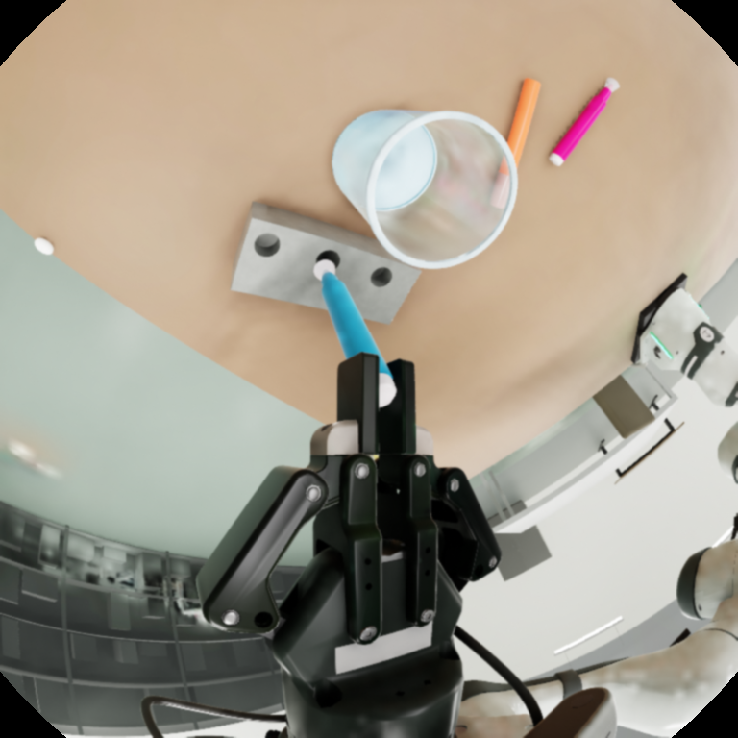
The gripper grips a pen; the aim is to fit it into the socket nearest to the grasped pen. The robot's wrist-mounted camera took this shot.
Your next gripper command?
Swing the pen's rear end 4.9 degrees away from the viewer, pivoting on its leading end. Shift the pen 5 mm to the right and 3 mm toward the viewer. Then guide it straight in.

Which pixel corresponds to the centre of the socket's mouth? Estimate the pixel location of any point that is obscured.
(328, 261)

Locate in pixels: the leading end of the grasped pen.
(324, 268)

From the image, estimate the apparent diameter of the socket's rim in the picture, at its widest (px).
25 px

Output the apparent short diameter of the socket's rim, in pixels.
21 px

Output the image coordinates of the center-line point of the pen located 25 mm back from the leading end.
(330, 283)

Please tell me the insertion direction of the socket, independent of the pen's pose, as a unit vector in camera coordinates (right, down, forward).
[-0.29, -0.69, 0.66]

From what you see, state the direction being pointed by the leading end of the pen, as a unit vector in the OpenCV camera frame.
[-0.28, -0.63, 0.72]

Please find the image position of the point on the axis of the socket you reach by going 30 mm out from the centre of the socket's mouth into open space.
(337, 282)

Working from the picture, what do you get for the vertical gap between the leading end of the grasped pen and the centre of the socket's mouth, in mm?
3 mm

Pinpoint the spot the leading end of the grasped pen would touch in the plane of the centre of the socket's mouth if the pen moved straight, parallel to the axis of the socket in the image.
(323, 267)

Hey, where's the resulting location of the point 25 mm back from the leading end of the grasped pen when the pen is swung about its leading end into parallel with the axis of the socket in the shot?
(331, 286)

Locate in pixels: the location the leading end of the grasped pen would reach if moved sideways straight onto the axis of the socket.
(328, 263)
